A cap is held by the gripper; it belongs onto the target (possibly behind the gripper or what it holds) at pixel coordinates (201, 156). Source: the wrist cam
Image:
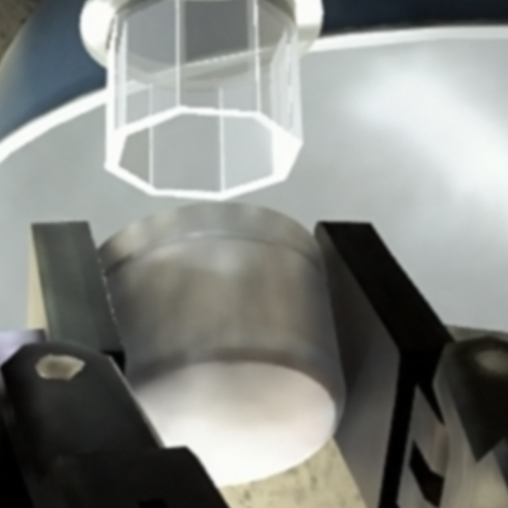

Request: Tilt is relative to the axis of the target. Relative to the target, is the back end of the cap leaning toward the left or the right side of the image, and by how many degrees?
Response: Toward the right side, 6 degrees

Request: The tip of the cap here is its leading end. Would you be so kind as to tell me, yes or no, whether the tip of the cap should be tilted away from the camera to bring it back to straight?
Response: No
